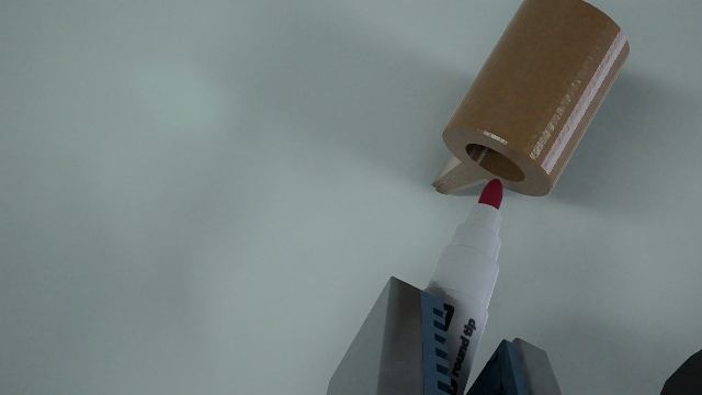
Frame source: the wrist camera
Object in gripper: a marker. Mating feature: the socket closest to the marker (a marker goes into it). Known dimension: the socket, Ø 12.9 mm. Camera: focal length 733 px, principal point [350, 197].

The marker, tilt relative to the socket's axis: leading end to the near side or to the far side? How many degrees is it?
far side, 13.6°
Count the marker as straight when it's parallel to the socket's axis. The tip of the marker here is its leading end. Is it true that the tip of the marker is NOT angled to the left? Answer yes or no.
no
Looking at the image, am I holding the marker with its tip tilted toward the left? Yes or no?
Yes
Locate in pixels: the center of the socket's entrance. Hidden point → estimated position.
[494, 162]
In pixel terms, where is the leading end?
[497, 180]
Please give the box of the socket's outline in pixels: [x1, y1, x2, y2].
[465, 143, 524, 181]
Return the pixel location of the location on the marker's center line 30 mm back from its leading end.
[449, 319]
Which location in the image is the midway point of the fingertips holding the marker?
[435, 371]
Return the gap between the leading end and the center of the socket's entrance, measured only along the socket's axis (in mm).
2.8 mm
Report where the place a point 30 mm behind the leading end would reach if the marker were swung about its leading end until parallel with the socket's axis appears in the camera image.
[417, 313]
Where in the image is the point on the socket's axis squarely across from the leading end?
[487, 174]
